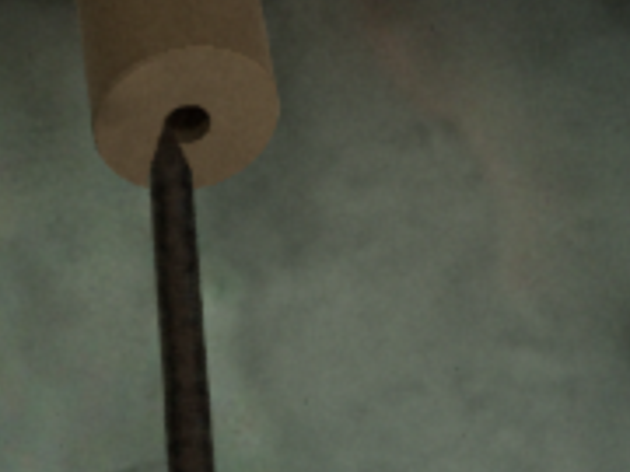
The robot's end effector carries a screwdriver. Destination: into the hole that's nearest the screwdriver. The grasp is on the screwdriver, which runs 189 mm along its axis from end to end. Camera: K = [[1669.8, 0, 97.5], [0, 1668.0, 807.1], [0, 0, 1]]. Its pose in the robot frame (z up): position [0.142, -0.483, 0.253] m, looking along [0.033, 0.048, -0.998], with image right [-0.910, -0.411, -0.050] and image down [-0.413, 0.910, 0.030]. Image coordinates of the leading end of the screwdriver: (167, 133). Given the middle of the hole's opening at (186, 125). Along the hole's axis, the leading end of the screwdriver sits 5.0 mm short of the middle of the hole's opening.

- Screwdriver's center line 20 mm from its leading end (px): (177, 275)
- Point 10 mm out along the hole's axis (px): (196, 192)
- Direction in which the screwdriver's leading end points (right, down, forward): [-0.04, -0.93, 0.38]
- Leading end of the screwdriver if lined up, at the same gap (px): (191, 158)
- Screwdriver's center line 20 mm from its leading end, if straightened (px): (188, 275)
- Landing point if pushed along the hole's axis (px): (161, 99)

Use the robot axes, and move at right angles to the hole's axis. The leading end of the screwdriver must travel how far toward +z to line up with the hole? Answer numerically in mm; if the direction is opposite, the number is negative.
-4

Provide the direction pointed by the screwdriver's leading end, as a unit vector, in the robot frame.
[0.43, -0.81, -0.40]

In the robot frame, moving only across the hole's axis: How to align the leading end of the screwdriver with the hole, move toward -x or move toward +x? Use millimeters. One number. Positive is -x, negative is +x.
+3

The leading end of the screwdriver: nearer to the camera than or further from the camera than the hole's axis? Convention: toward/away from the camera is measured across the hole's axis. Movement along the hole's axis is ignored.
Nearer

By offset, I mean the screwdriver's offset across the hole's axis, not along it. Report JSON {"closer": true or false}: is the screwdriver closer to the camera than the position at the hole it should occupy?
{"closer": true}

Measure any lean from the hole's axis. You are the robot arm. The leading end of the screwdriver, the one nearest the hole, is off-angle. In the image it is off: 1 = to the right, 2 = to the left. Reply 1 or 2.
1

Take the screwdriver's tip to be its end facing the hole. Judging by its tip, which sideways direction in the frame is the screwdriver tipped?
Right

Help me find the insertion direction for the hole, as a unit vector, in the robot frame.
[0.49, -0.78, -0.39]
